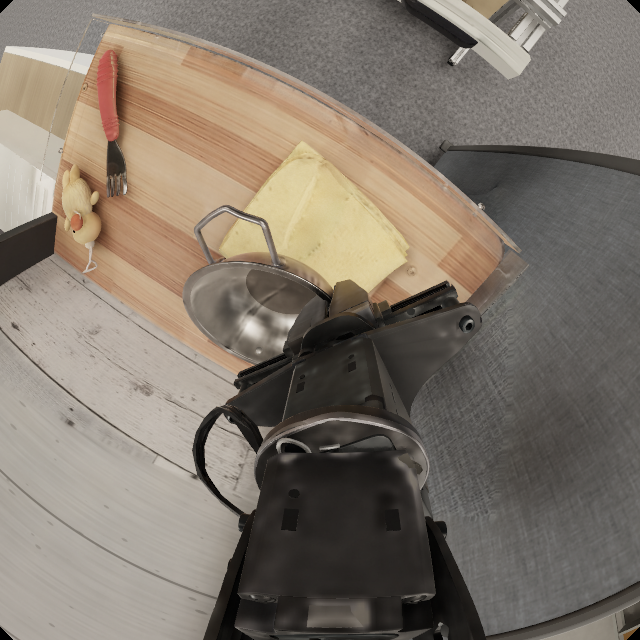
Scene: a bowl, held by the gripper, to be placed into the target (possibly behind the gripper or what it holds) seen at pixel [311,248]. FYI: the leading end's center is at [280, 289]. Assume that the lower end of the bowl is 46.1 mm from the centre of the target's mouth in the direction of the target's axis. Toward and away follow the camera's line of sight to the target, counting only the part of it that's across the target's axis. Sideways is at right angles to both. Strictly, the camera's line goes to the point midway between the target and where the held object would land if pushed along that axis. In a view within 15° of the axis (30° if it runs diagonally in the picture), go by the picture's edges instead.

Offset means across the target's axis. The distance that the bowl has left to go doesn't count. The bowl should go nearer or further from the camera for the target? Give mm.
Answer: Nearer, 16.4 mm.
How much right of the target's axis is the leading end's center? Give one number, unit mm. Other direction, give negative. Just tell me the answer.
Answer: -5.9
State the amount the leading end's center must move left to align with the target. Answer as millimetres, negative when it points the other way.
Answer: -5.9
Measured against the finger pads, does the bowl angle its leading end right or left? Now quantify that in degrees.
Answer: right, 20.7°
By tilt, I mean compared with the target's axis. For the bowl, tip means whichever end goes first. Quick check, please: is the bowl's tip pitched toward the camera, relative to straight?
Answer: Yes
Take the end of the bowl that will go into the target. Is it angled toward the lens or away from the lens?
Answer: Toward the lens
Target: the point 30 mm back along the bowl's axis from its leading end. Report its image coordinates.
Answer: [265, 328]
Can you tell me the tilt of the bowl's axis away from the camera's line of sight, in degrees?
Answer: 50.4°
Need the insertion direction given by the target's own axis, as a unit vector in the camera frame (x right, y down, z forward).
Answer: [0.12, -0.51, 0.85]
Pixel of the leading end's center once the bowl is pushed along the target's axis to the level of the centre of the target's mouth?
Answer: [294, 262]
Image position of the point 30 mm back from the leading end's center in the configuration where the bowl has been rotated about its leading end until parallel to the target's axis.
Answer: [267, 313]
